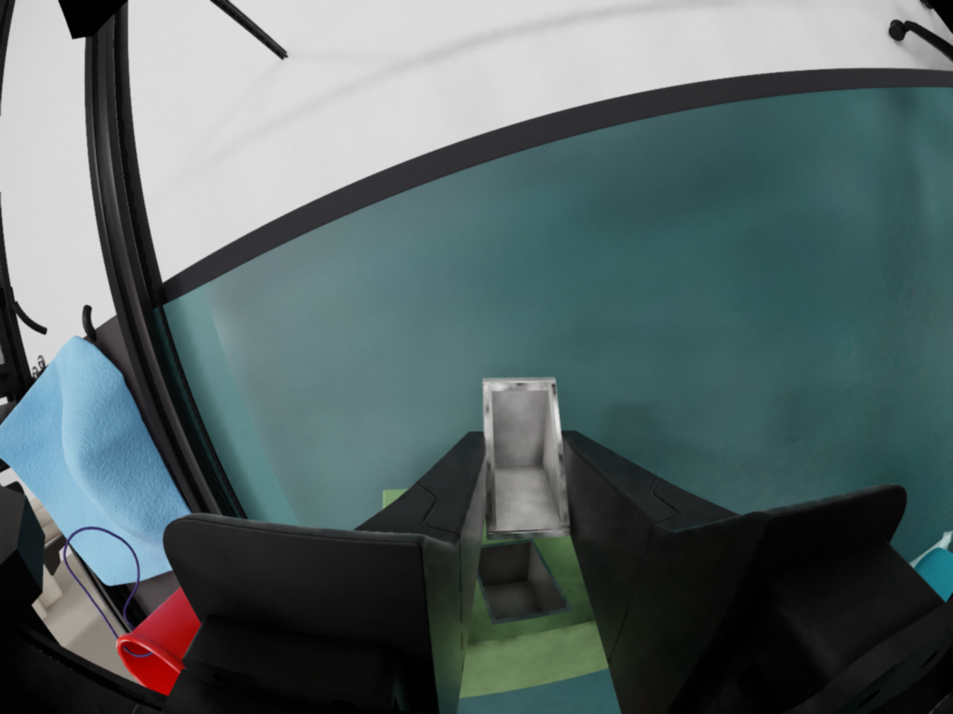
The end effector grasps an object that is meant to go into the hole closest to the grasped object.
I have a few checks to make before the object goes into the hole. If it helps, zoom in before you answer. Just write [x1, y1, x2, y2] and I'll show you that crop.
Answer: [360, 370, 690, 700]
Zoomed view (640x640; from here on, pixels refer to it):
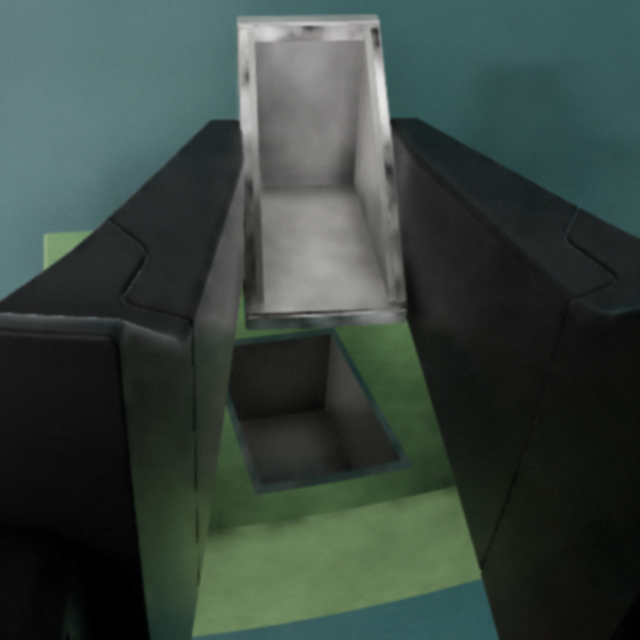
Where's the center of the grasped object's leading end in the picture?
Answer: (312, 253)
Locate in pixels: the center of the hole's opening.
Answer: (300, 401)
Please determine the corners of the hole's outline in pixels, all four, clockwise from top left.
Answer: (214, 347), (331, 333), (401, 460), (260, 484)
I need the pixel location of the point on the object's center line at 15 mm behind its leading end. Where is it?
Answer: (317, 153)
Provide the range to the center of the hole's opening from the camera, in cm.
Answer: 13.0 cm
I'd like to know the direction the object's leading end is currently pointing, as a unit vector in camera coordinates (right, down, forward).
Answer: [0.00, 0.96, 0.29]
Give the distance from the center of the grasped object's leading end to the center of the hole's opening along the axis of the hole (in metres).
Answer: 0.027
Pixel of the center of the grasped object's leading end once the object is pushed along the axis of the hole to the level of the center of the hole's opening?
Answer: (302, 410)
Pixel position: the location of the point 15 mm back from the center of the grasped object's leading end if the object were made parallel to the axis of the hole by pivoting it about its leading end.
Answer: (317, 147)
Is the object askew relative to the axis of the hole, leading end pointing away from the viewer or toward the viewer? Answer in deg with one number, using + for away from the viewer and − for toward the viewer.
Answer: +6
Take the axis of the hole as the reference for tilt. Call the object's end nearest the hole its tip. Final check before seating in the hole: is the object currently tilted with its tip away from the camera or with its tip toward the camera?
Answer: It is tilted with its tip 6° away from the camera.
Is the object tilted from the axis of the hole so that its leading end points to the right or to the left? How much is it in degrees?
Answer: 0°
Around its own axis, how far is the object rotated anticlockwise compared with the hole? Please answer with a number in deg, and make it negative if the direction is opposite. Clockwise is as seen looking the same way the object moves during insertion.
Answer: -10
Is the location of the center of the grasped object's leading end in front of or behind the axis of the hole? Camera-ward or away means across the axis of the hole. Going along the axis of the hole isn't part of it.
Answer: In front
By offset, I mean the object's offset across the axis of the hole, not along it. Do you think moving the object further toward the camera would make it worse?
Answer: Yes
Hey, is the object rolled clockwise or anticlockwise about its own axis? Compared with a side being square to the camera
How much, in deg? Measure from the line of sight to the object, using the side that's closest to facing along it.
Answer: 8° anticlockwise
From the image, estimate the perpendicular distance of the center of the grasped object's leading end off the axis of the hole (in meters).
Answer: 0.002
